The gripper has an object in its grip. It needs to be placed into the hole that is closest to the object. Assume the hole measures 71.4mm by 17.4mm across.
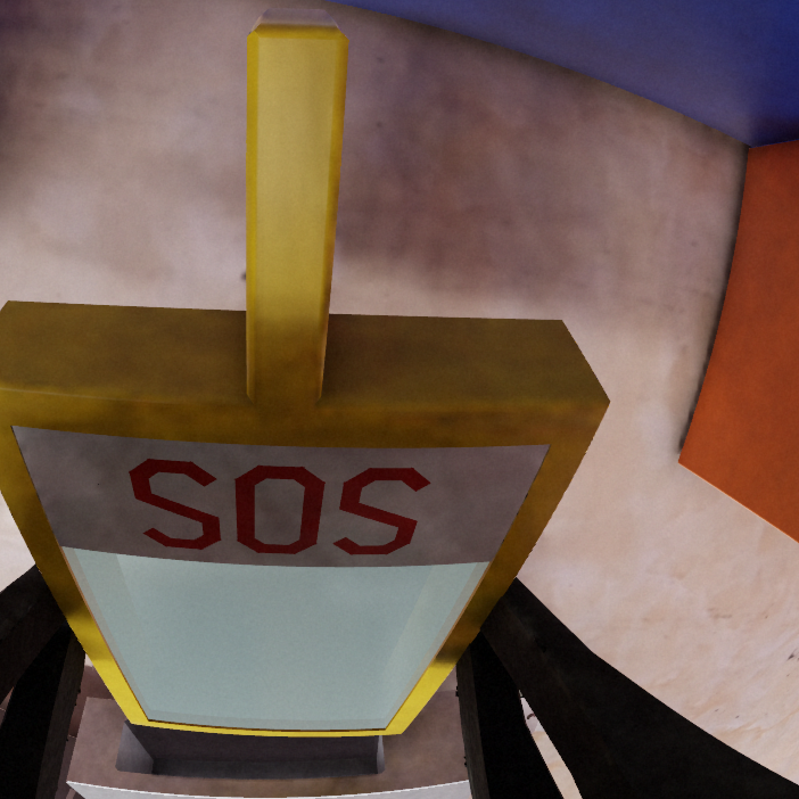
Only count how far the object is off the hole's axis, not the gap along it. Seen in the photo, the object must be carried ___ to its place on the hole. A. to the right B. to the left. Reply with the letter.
B
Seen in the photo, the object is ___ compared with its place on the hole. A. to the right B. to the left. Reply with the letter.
A
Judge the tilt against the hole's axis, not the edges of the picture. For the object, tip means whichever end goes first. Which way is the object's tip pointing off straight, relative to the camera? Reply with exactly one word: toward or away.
away
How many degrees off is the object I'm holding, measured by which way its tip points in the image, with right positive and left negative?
-4°
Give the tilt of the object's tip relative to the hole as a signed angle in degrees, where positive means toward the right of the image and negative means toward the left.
-4°
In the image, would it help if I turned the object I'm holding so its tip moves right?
Yes
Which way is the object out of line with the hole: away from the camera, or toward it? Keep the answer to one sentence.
It is out of line away from the camera.
